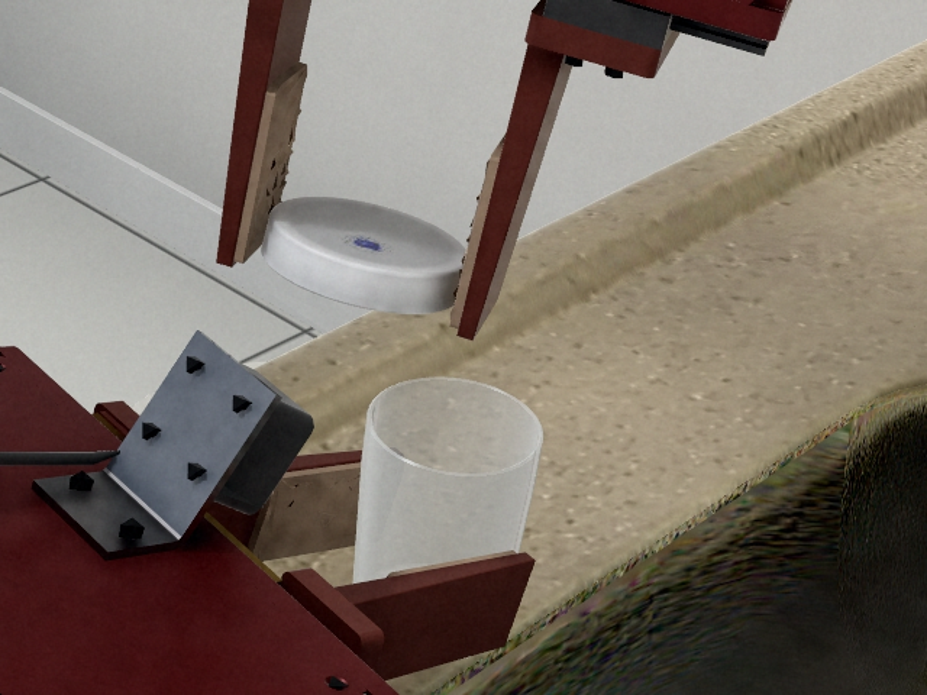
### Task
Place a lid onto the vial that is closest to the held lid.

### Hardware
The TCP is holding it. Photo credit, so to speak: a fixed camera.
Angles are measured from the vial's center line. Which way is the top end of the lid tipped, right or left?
It's tipped right.
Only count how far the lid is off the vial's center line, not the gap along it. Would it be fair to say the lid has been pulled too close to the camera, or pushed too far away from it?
pulled
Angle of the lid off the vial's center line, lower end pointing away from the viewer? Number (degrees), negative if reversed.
-11
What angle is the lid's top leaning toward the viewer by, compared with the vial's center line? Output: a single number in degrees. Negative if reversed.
-11
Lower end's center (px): [361, 272]
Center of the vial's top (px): [455, 423]
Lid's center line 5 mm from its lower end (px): [366, 250]
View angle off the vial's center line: 56°
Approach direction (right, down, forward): [-0.12, 0.84, 0.53]
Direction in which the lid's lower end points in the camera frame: [-0.24, 0.91, 0.35]
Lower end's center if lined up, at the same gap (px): [476, 277]
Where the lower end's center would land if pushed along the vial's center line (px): [345, 419]
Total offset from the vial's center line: 24.7 mm
